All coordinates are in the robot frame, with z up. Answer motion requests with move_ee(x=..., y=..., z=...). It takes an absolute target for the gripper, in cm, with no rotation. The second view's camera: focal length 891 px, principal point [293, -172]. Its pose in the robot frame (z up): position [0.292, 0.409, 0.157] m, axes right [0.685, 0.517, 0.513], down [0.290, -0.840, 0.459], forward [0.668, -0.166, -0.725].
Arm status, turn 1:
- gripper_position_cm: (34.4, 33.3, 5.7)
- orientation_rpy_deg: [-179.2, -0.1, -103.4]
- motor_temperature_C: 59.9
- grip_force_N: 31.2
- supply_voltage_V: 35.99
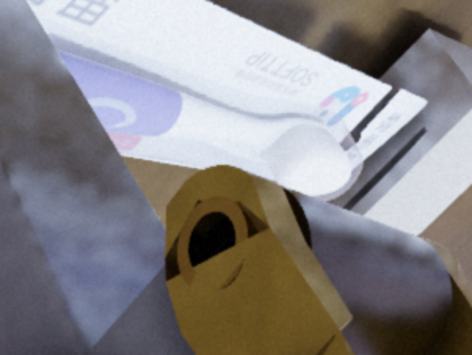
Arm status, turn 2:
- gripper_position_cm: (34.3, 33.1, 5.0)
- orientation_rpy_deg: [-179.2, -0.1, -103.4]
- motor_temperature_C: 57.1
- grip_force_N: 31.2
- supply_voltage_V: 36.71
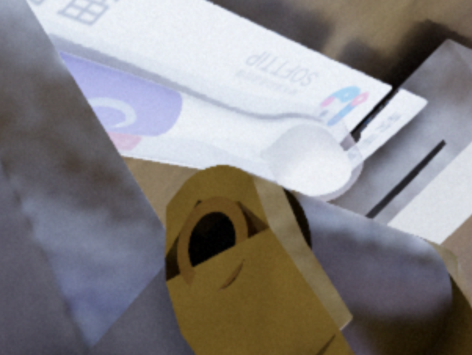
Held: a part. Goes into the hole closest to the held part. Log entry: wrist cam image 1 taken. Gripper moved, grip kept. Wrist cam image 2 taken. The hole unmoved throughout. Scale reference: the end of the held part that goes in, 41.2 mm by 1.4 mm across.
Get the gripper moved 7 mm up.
move_ee(x=34.3, y=33.1, z=5.7)

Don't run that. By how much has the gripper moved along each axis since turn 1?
(-0.1, -0.2, -0.7)

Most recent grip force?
31.2 N
